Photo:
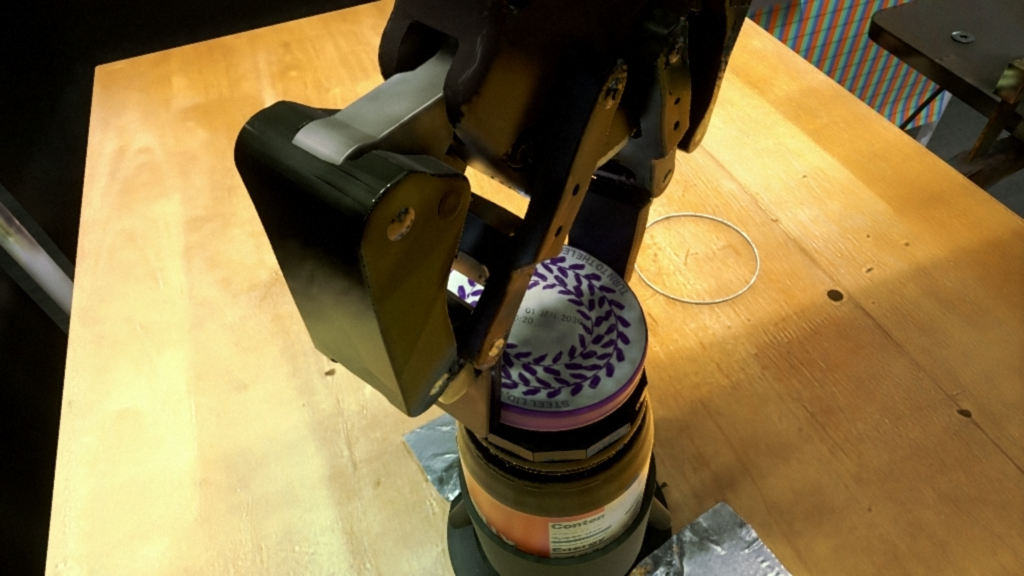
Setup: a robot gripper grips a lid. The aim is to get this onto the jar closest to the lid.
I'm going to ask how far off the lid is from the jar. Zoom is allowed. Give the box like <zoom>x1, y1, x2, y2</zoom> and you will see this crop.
<zoom>400, 236, 740, 576</zoom>
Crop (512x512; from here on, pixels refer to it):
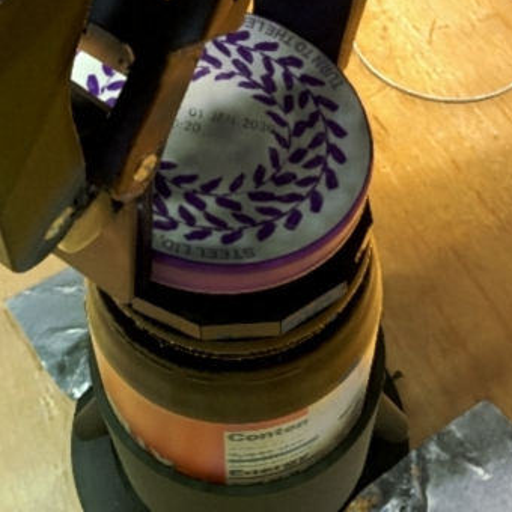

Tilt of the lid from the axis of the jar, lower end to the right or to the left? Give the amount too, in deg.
10.0° left

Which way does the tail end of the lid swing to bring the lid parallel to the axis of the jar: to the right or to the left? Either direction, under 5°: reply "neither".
left

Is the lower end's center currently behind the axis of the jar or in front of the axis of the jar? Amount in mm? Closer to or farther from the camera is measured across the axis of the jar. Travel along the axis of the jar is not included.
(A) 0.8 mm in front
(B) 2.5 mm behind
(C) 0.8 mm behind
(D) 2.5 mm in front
B

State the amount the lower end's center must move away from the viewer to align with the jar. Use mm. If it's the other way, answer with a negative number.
-2.5

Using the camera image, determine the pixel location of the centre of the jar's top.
(229, 197)

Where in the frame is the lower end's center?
(207, 145)

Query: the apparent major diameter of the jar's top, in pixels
281

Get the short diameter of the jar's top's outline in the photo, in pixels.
234

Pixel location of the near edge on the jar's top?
(235, 327)

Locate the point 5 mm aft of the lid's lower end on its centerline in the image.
(211, 130)

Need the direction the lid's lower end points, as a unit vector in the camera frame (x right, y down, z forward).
[-0.11, 0.63, 0.77]

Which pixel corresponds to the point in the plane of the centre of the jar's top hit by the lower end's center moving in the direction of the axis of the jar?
(209, 188)

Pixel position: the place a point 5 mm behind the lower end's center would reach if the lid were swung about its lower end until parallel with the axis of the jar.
(206, 130)

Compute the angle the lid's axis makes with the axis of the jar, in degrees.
10.1
